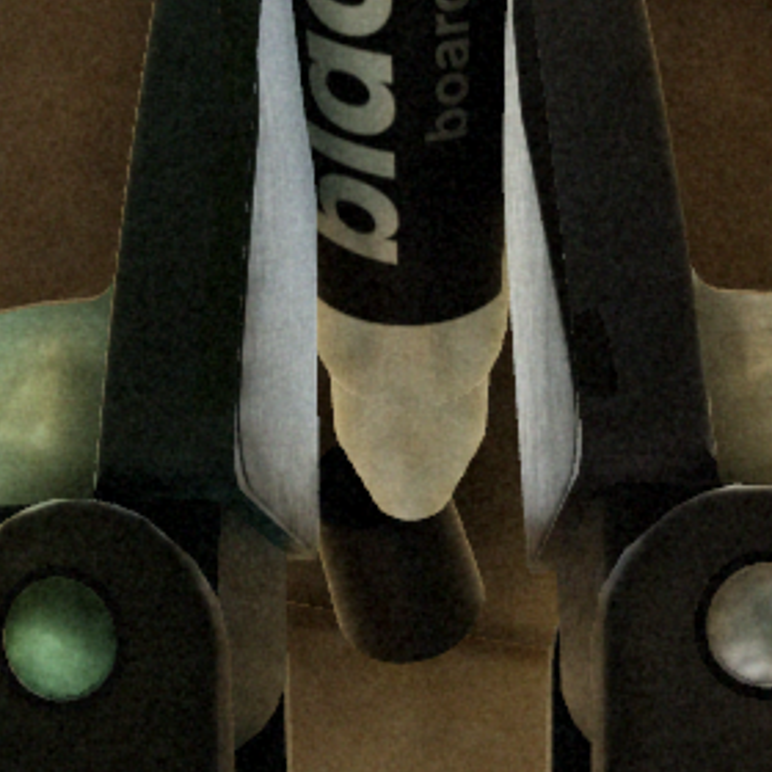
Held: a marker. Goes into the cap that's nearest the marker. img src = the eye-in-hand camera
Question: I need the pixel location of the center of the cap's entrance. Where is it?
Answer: [371, 479]

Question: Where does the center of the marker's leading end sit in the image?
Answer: [411, 489]

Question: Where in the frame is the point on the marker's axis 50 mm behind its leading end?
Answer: [402, 17]

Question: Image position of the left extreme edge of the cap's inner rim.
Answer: [308, 497]

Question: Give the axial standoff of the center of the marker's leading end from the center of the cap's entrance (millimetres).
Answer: 4.3 mm

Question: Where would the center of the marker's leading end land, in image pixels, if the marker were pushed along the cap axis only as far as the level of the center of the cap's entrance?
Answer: [418, 516]

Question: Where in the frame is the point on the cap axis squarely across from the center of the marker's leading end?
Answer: [363, 452]

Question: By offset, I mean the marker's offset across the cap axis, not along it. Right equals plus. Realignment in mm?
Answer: -3.7 mm

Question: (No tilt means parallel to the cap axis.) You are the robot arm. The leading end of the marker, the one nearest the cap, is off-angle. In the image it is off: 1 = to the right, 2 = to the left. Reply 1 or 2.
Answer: 2

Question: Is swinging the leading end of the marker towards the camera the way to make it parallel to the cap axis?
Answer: Yes

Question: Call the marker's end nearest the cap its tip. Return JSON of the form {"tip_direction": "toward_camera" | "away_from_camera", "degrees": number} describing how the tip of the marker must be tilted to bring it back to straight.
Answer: {"tip_direction": "toward_camera", "degrees": 3}

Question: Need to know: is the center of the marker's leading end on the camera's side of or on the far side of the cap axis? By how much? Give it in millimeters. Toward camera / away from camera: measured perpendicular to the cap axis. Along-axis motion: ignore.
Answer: Camera's side, 7.3 mm
